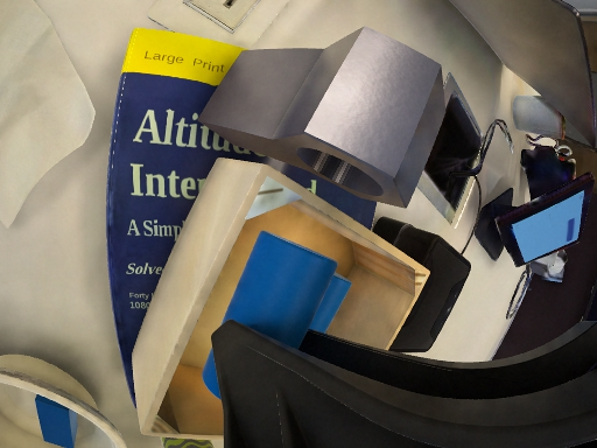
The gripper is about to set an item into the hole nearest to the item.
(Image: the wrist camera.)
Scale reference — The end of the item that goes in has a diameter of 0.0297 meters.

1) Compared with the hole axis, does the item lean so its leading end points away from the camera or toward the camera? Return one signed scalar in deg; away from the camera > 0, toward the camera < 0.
2.0

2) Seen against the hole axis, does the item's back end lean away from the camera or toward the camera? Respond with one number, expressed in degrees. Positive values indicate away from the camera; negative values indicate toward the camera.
-2.0

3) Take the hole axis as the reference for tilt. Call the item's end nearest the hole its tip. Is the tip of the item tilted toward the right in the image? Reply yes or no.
no

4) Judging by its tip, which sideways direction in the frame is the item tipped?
Left

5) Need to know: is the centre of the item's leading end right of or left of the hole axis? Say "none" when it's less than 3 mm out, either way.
none

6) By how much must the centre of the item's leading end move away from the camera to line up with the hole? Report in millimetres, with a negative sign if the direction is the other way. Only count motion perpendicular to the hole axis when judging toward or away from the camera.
-2.4
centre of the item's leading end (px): (300, 245)
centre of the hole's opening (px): (339, 172)
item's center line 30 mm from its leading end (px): (266, 322)
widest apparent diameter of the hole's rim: 97 px
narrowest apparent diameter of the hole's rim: 23 px
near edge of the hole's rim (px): (345, 161)
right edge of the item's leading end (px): (339, 262)
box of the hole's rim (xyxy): [295, 147, 383, 196]
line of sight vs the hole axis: 76.9 deg
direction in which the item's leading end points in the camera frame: [0.39, -0.92, 0.04]
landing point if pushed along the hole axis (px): (336, 173)
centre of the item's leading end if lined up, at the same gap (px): (301, 246)
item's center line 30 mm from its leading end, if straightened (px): (262, 319)
